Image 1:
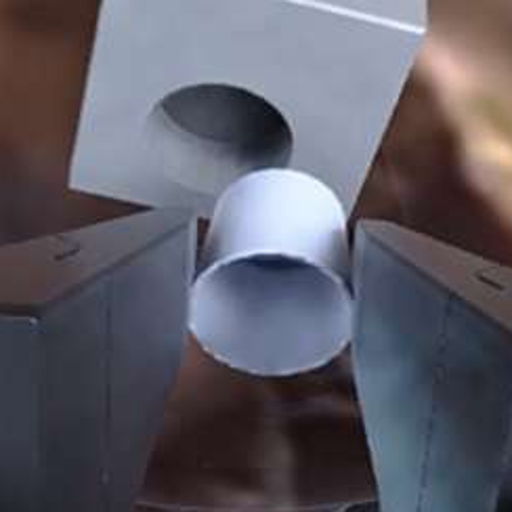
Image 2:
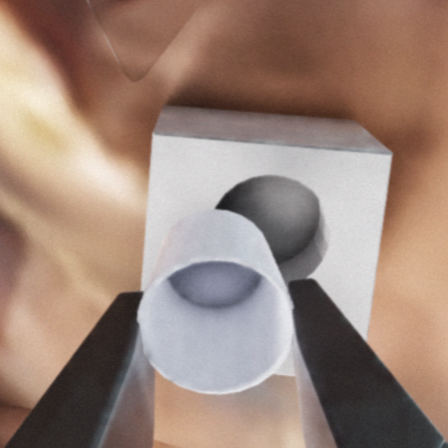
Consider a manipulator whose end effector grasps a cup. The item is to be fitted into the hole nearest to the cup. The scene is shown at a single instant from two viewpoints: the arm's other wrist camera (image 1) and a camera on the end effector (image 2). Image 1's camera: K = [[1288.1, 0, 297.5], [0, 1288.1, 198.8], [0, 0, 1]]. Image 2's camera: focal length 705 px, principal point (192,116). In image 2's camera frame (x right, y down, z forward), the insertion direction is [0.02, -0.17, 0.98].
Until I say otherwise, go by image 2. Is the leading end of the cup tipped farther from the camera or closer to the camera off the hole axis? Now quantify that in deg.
closer, 7°

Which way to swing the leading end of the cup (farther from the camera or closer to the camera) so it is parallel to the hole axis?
farther

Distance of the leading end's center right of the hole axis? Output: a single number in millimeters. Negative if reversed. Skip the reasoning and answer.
-10

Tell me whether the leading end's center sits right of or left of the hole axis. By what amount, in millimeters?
left, 10 mm

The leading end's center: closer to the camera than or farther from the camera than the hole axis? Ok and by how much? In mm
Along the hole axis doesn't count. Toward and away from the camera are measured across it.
closer, 2 mm
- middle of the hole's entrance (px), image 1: (218,141)
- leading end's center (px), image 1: (279,219)
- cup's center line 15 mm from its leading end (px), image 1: (273,292)
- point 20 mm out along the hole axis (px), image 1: (202,241)
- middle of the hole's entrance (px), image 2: (269,233)
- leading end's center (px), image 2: (214,259)
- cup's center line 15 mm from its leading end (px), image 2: (215,309)
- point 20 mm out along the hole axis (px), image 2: (281,277)
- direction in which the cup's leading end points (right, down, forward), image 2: [0.02, -0.28, 0.96]
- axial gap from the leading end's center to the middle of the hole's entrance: 13 mm
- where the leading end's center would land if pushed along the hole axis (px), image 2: (213,231)
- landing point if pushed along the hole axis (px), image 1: (286,154)
